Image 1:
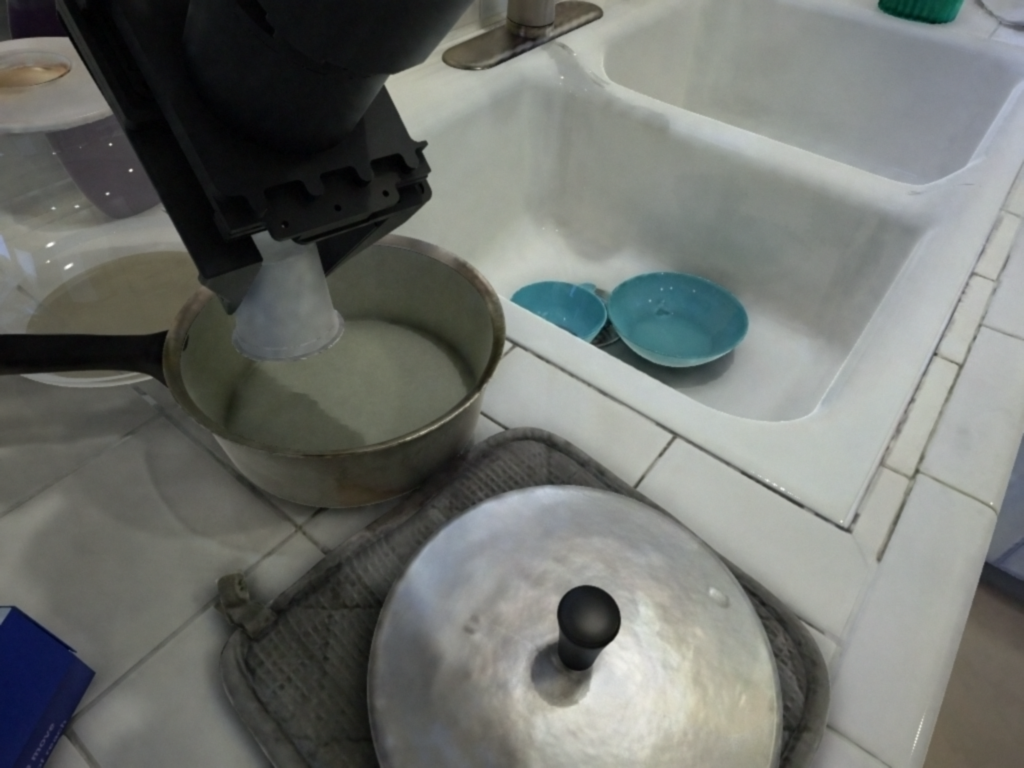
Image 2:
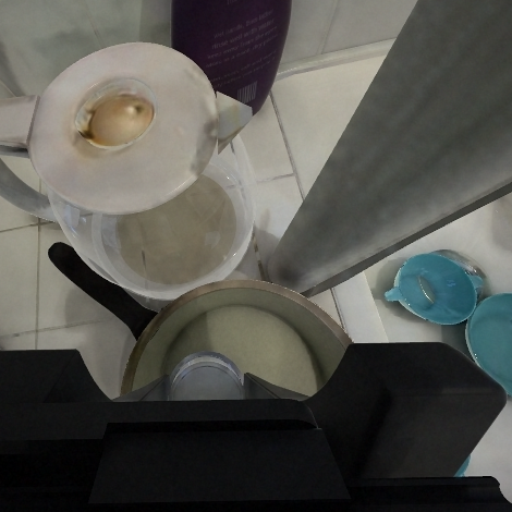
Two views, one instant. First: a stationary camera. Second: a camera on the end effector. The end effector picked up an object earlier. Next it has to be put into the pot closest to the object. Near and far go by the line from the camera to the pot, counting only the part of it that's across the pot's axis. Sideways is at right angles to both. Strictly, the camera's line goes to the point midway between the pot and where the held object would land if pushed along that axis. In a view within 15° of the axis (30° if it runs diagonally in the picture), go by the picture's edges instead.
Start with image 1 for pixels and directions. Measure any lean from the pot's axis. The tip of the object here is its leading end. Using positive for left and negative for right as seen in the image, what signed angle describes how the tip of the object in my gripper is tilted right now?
2°
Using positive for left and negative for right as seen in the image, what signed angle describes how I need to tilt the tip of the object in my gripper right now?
-2°
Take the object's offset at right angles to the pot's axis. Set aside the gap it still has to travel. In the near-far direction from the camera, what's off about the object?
It's too near the camera.
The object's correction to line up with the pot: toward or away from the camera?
Away
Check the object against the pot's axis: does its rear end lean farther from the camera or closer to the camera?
Farther
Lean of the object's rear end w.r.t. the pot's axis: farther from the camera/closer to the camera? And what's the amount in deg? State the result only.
8° farther
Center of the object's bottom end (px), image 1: [289, 330]
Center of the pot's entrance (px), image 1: [340, 325]
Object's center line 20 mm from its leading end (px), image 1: [280, 294]
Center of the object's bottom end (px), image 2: [206, 394]
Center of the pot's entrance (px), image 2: [243, 406]
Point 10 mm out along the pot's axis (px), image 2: [244, 411]
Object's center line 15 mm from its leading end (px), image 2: [206, 397]
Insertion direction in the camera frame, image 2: [0.10, 0.29, 0.95]
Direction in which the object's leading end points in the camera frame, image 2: [0.02, 0.40, 0.92]
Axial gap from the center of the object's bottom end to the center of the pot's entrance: 5 mm
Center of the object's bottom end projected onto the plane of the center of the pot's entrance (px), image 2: [207, 393]
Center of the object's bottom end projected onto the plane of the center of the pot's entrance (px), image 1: [291, 338]
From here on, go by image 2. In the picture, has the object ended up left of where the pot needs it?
Yes
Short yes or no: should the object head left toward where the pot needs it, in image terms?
No
